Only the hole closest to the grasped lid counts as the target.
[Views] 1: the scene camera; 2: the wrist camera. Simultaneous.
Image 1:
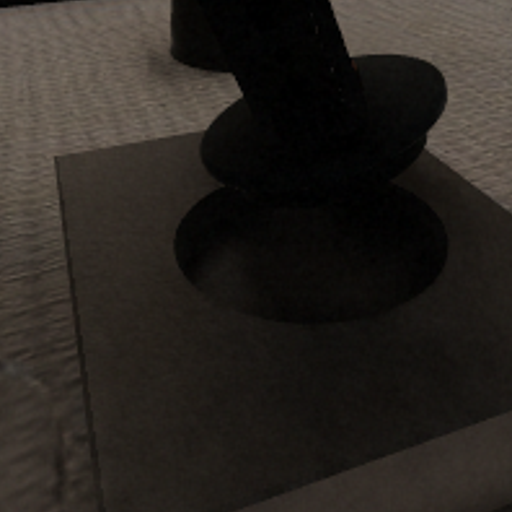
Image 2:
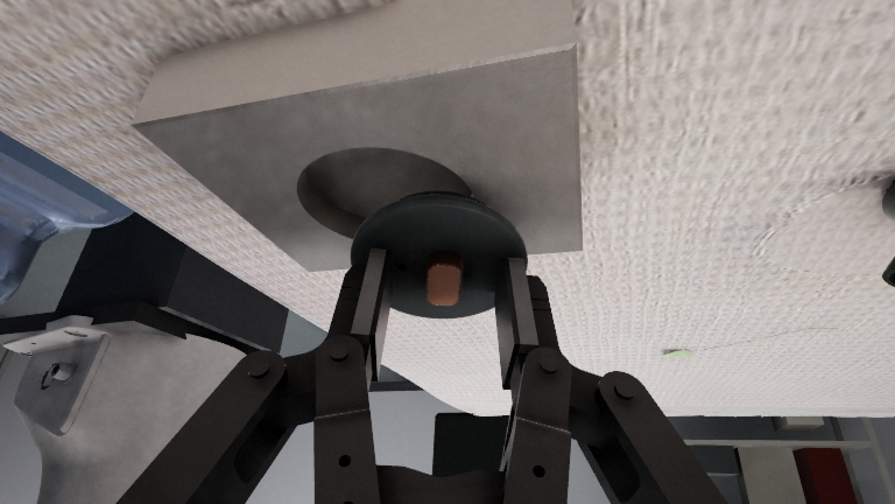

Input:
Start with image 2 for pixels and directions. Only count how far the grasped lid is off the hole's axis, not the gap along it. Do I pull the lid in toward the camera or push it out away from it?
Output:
Pull it in toward the camera, 5.6 mm.
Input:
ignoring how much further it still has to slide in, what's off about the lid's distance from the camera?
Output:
it's too far
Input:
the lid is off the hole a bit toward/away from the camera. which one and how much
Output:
away, 5.6 mm
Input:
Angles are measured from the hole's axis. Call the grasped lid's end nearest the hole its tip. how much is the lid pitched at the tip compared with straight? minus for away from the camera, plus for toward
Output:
-16°
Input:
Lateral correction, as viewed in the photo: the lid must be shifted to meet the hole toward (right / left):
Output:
Left
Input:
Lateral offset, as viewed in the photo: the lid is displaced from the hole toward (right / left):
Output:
Right
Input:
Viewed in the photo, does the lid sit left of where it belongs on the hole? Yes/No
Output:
No
